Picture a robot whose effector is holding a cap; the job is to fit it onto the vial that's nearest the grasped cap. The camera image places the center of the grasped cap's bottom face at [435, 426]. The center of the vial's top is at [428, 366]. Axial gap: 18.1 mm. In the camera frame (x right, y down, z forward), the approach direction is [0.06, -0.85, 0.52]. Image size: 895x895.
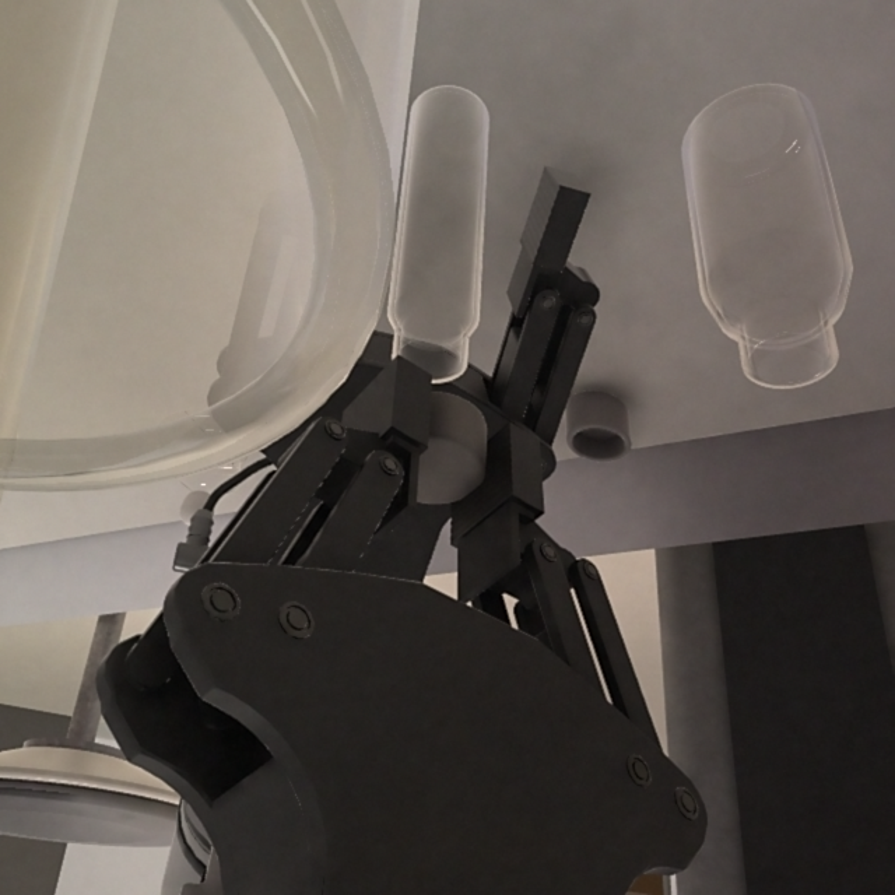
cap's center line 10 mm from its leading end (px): [432, 463]
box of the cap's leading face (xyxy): [384, 389, 487, 460]
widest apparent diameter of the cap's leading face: 103 px
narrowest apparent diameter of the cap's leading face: 70 px
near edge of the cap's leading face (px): [438, 389]
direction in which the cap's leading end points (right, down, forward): [0.06, -0.73, 0.68]
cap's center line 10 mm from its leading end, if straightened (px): [432, 470]

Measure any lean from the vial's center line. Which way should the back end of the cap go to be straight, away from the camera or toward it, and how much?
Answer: Away from the camera, 11.6 degrees.

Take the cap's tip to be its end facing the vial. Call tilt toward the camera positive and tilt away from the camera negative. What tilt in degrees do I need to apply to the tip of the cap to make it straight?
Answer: +11.6°

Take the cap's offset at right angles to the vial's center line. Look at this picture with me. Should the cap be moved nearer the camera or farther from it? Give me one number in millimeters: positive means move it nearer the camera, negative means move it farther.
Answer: -5.0 mm

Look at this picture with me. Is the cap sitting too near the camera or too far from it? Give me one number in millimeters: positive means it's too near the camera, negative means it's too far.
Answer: +5.0 mm
